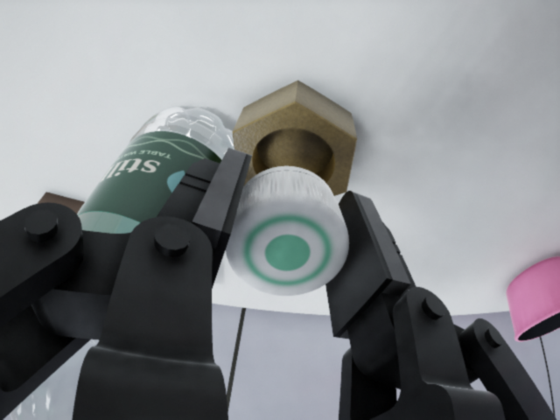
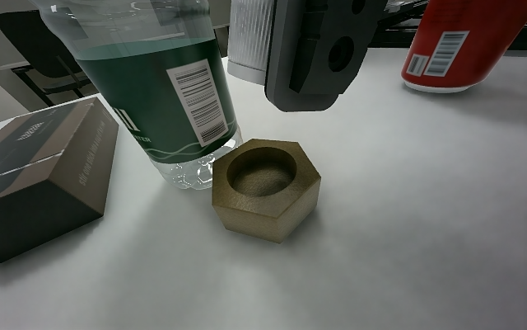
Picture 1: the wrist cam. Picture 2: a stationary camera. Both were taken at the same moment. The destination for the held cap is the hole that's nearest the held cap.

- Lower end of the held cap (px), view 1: (285,213)
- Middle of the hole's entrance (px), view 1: (293,164)
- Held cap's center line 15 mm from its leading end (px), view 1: (287,242)
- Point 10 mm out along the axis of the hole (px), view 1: (291,179)
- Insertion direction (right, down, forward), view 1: [0.10, -0.73, 0.68]
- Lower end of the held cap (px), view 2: (268,80)
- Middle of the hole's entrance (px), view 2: (261,168)
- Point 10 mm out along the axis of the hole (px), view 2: (258,152)
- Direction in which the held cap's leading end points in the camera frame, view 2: [-0.19, 0.81, 0.55]
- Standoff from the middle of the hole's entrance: 37.6 mm
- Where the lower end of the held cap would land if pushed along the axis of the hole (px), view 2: (275,157)
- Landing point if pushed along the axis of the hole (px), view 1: (294,143)
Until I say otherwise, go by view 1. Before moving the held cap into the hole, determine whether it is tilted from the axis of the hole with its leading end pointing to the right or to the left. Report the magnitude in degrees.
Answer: Left, 4.7°
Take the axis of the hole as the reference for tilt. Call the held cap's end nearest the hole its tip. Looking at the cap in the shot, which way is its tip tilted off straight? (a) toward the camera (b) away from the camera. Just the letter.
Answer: b
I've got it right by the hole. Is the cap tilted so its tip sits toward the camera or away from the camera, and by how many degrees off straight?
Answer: Tip away from the camera, 19.5°
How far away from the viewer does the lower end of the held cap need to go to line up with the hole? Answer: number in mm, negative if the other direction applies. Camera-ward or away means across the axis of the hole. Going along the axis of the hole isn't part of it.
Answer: 10.3
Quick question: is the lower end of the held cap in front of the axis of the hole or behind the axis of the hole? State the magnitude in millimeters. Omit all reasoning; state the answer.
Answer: In front, 10.3 mm
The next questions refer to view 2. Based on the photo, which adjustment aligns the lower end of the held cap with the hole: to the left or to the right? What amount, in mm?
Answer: Left, 8.1 mm
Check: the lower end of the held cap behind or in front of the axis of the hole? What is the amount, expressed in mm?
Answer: Behind, 6.3 mm
